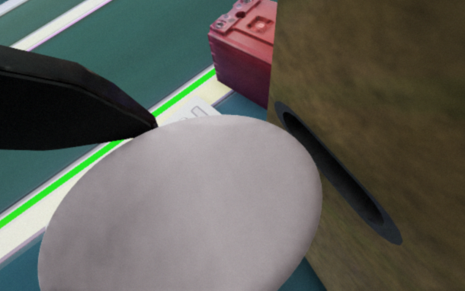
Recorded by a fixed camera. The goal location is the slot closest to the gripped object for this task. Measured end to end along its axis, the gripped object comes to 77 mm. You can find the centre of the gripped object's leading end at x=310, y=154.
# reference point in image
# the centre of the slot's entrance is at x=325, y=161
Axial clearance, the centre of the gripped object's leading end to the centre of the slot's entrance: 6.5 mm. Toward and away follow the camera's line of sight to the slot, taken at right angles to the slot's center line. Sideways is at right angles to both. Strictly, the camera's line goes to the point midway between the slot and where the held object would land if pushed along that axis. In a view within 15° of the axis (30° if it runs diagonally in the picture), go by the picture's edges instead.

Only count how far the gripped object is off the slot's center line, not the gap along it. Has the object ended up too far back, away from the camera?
No
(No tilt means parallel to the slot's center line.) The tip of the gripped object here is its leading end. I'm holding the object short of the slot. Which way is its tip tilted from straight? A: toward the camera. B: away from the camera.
A
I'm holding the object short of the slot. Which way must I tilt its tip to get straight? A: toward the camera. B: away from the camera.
B
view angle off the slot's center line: 67.6°
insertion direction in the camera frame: [0.88, -0.47, 0.05]
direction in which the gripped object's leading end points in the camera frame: [0.91, -0.41, -0.08]
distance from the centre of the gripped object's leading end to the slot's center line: 11.5 mm
